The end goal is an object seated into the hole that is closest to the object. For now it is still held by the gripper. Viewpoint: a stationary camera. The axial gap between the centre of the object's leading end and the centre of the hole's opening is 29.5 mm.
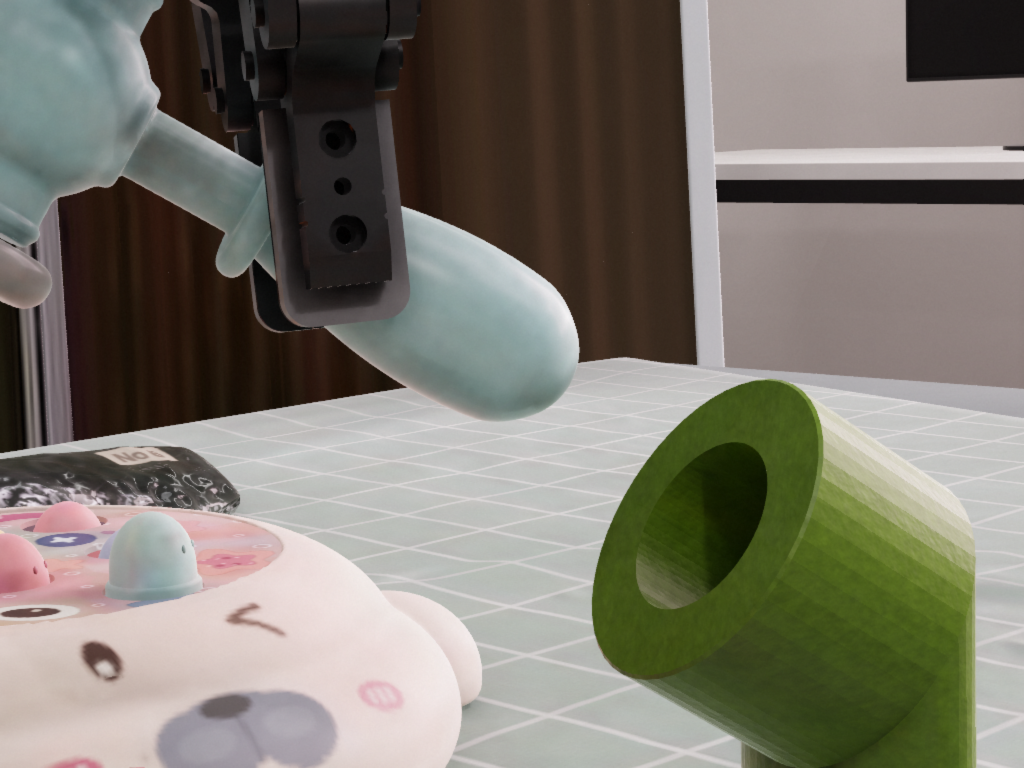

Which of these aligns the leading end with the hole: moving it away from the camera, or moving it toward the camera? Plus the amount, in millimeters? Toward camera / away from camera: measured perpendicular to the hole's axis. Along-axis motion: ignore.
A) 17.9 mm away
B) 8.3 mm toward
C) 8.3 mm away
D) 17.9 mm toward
D
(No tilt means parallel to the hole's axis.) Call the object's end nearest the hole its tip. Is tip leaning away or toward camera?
toward
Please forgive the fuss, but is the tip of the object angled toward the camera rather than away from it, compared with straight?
Yes
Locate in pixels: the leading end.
(568, 382)
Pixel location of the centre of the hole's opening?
(700, 524)
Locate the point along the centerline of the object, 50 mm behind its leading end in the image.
(333, 252)
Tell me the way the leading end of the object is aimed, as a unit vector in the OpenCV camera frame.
[0.86, 0.47, 0.21]
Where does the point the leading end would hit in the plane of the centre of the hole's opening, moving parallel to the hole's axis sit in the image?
(685, 456)
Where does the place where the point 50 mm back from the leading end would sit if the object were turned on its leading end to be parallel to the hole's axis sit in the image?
(352, 245)
